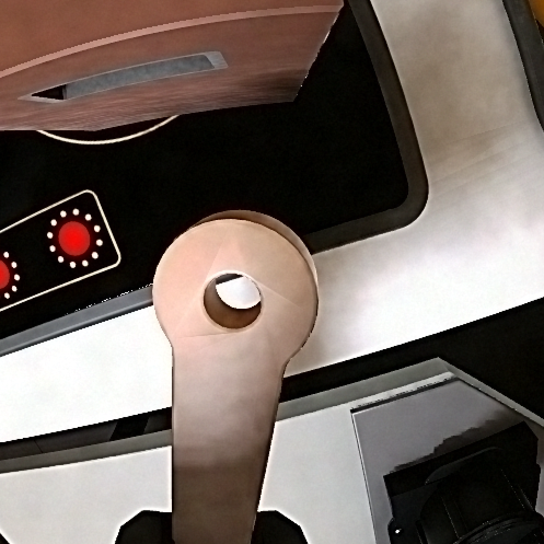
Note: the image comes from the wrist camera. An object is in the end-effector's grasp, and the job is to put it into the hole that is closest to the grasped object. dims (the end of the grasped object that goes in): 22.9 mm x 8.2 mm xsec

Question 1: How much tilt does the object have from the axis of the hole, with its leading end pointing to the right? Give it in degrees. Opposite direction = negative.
11

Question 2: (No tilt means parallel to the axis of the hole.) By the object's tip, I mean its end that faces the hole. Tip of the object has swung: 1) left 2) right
2

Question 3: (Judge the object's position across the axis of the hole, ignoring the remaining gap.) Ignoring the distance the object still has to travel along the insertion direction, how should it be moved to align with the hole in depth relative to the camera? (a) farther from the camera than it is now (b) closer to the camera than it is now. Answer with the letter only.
a

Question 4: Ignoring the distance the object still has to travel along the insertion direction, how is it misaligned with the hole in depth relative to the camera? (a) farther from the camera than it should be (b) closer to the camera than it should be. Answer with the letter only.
b

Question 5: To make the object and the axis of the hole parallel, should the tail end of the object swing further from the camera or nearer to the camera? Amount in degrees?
2° nearer

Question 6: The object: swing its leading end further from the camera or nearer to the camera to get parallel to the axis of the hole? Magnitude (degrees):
2° further

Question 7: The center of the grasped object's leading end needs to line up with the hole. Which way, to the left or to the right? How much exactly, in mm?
14.1 mm left

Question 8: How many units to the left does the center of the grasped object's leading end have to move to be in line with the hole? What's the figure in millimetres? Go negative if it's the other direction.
14.1

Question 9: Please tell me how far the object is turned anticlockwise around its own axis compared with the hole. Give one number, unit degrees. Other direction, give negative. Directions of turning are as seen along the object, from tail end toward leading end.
5

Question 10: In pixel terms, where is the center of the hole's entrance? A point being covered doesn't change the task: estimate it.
(123, 78)

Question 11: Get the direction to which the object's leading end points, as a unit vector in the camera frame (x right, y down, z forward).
[0.07, -0.92, -0.39]

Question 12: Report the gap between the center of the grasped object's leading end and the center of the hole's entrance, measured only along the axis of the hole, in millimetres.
22.1

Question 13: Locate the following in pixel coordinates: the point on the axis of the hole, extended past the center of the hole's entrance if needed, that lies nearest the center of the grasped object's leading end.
(144, 219)

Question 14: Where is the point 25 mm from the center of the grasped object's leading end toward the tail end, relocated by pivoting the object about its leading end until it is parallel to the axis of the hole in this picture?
(260, 376)

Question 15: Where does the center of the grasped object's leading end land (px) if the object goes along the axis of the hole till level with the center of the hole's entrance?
(223, 51)
